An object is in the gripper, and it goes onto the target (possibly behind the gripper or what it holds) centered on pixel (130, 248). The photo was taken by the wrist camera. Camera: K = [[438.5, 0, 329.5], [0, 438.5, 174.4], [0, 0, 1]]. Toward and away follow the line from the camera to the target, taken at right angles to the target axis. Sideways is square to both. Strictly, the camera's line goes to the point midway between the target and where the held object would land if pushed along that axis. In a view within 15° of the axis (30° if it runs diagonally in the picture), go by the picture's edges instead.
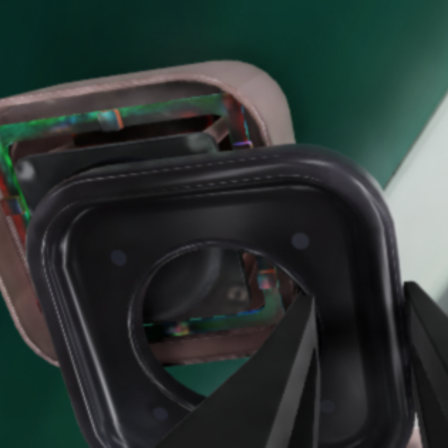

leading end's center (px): [231, 323]
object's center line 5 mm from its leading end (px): [224, 334]
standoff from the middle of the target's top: 6.4 mm
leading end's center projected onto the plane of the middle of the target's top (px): [236, 308]

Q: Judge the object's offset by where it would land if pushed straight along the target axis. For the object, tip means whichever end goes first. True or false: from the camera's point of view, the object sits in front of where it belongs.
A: False

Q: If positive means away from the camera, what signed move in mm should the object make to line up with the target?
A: -1.2 mm

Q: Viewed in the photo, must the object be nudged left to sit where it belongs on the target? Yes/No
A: Yes

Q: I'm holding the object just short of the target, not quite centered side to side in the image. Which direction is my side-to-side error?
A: Rightward.

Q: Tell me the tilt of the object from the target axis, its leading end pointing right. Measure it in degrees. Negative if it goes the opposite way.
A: 6

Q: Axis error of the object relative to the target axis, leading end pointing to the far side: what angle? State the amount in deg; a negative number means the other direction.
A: 0
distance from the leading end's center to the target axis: 32.0 mm
